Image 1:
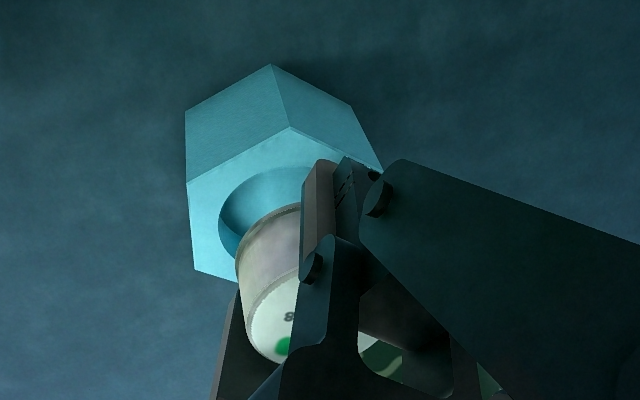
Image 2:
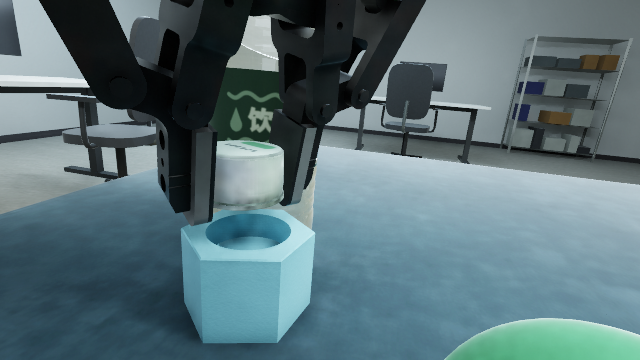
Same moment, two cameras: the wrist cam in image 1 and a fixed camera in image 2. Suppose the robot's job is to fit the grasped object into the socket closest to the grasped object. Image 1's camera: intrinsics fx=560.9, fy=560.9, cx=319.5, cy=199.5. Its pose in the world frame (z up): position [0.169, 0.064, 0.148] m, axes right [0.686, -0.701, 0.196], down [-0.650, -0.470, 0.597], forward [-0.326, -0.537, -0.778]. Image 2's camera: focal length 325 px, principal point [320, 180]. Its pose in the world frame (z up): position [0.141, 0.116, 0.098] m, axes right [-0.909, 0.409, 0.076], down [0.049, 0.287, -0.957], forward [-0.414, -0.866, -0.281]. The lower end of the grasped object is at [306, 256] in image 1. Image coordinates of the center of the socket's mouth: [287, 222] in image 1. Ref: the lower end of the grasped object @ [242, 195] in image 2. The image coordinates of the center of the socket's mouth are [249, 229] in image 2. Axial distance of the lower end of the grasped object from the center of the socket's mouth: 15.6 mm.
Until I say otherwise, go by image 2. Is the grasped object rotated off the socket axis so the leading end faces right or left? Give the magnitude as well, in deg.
0°

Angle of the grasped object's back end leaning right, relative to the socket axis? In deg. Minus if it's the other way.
0

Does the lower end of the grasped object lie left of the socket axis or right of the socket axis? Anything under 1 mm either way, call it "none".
left

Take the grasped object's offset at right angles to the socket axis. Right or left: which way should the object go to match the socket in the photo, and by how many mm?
Right, 3 mm

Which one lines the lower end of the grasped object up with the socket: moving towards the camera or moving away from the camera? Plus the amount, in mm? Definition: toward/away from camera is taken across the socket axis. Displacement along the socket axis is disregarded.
0 mm

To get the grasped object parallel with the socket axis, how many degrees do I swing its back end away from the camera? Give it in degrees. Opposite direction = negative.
0
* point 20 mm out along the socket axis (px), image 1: [300, 277]
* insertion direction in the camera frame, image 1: [-0.20, -0.60, 0.78]
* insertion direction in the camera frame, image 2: [-0.08, 0.96, 0.28]
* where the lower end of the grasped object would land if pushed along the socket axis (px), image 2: [242, 230]
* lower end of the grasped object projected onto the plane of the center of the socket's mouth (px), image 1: [295, 215]

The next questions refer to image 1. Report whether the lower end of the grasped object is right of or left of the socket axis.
right

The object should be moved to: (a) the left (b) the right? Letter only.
a

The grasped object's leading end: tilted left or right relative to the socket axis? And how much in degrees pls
0°
